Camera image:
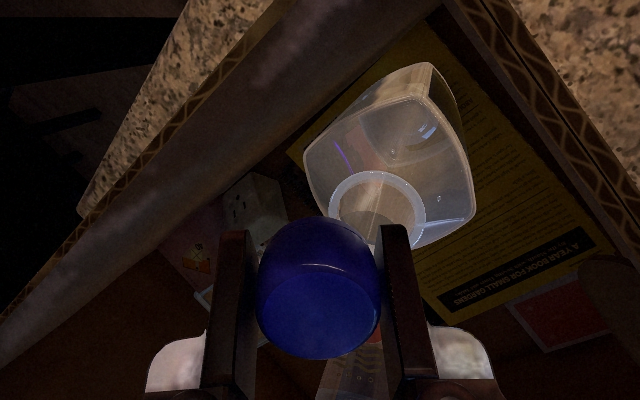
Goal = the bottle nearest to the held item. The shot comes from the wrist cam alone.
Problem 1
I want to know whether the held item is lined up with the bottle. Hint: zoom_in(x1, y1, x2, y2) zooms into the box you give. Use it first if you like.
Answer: zoom_in(180, 120, 460, 400)
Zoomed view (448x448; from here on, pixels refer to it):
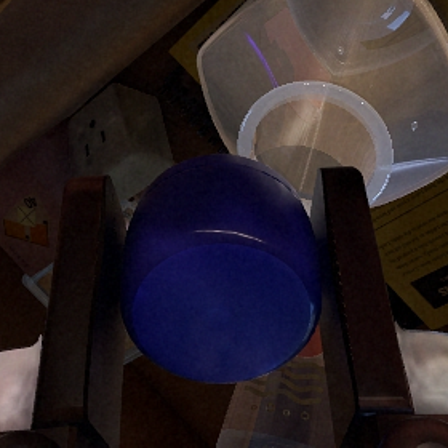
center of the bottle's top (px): (297, 200)
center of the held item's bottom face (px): (219, 227)
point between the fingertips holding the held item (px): (219, 196)
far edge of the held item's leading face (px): (196, 293)
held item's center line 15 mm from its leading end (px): (221, 284)
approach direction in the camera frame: [0.28, -0.42, 0.86]
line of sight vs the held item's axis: 35 deg
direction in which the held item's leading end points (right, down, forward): [-0.02, -0.42, 0.91]
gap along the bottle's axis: 12.0 mm
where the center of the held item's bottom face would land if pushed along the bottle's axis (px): (237, 192)
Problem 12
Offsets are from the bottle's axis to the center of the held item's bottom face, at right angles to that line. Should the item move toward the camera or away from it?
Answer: toward
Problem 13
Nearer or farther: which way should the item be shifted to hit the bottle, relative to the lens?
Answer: Nearer
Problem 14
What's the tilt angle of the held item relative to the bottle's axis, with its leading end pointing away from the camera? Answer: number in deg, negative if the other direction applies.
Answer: 6
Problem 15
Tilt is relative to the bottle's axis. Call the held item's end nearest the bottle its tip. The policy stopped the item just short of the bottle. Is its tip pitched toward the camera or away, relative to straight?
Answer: Its tip is pitched away from the camera.
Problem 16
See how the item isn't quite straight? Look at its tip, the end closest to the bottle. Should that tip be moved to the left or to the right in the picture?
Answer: Right
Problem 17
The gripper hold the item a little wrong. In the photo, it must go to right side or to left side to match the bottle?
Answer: Right side
